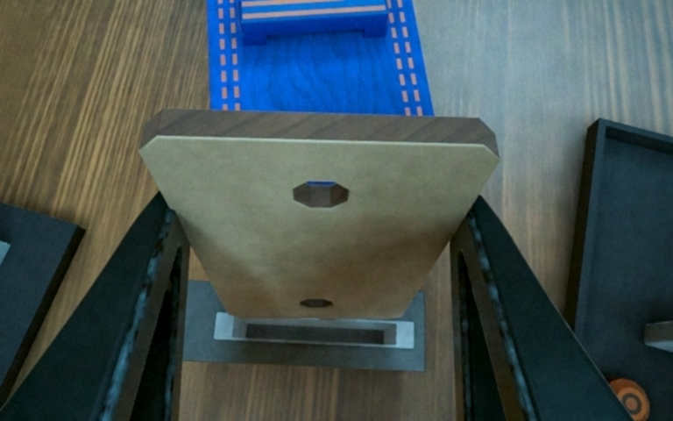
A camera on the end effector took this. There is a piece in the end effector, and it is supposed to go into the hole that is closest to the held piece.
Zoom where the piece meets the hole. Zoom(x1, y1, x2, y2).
zoom(120, 20, 500, 400)
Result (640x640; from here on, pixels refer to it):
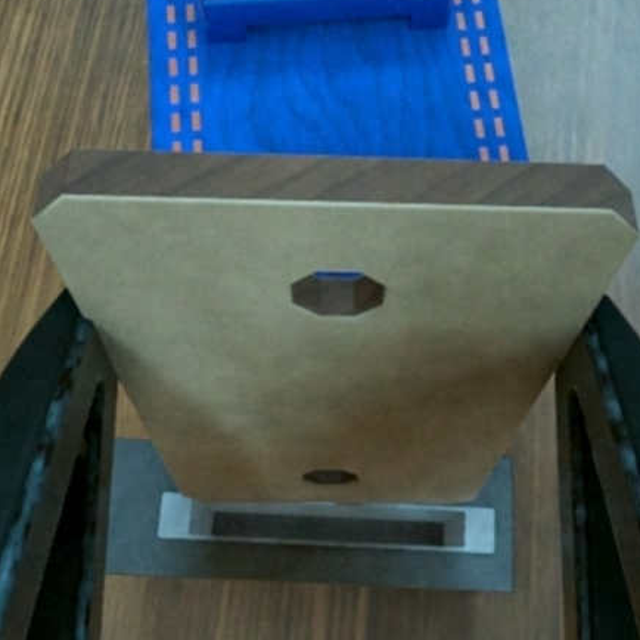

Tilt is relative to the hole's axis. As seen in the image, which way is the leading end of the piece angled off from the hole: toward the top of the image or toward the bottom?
bottom

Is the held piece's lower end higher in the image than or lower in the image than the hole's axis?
Higher

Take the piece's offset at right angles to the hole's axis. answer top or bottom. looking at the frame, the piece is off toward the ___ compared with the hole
top

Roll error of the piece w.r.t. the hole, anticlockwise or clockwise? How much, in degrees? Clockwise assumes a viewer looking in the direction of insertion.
Anticlockwise, 2 deg

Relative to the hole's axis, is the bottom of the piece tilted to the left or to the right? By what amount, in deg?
0 deg

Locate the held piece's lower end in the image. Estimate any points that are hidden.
(329, 489)

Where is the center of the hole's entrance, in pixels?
(328, 522)

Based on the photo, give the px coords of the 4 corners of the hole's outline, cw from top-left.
(192, 497), (465, 511), (465, 547), (188, 534)

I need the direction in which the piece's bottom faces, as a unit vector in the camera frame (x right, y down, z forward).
[-0.05, 0.46, 0.88]

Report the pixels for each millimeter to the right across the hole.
4.6

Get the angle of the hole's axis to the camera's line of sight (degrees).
4 deg

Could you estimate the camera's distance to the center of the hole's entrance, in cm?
18.1 cm

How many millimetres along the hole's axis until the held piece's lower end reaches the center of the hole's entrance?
Hard to tell from nearly end-on: about 5 to 24 mm. A look from the side would help.

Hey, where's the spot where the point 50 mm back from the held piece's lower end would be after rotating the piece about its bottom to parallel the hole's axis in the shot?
(329, 450)

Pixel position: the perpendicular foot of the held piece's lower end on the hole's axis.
(328, 518)

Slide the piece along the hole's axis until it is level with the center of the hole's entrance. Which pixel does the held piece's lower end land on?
(329, 495)
